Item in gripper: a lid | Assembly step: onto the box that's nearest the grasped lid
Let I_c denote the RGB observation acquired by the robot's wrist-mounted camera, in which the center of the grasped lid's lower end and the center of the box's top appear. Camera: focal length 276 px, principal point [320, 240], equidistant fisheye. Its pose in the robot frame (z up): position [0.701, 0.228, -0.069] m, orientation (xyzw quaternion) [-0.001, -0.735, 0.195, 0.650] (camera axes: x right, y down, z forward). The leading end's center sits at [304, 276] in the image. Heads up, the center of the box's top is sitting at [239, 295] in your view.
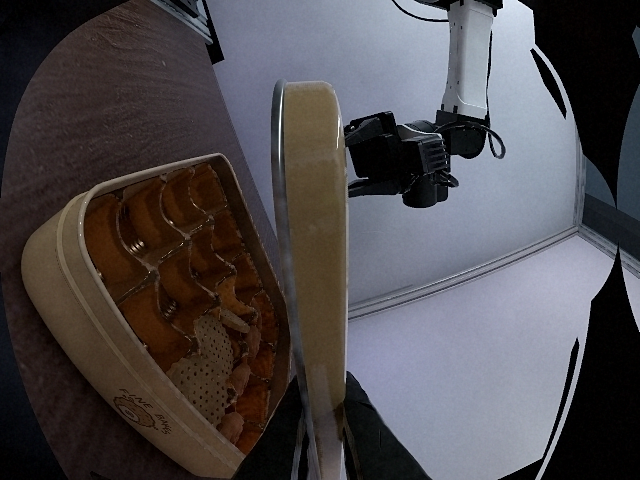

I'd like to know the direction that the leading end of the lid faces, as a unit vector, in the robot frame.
[0.17, -0.19, -0.97]
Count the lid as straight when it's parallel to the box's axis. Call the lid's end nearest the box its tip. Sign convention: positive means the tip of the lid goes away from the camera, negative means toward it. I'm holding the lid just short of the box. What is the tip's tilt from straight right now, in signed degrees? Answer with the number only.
-8
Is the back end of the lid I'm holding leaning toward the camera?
No.
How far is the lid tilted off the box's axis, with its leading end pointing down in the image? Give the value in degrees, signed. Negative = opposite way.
-13
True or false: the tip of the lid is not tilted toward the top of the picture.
False
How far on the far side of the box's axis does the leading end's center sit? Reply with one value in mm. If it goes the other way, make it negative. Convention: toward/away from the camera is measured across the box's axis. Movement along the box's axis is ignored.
-11.8
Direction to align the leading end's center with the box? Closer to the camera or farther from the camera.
farther
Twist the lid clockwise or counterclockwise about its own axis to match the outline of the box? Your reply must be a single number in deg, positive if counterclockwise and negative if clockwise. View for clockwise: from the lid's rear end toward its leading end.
-4
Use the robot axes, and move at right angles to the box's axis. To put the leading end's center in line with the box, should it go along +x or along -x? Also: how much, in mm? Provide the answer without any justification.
11.7 mm -x
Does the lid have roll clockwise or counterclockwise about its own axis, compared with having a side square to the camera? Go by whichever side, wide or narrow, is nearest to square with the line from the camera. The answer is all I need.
counterclockwise
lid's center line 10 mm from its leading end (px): [322, 275]
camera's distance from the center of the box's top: 18.3 cm
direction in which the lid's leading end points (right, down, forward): [-1.00, 0.06, -0.03]
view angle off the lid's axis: 88°
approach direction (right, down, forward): [-0.95, 0.29, 0.08]
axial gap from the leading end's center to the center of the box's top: 47.0 mm
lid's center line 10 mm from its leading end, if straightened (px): [321, 271]
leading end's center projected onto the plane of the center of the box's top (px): [232, 295]
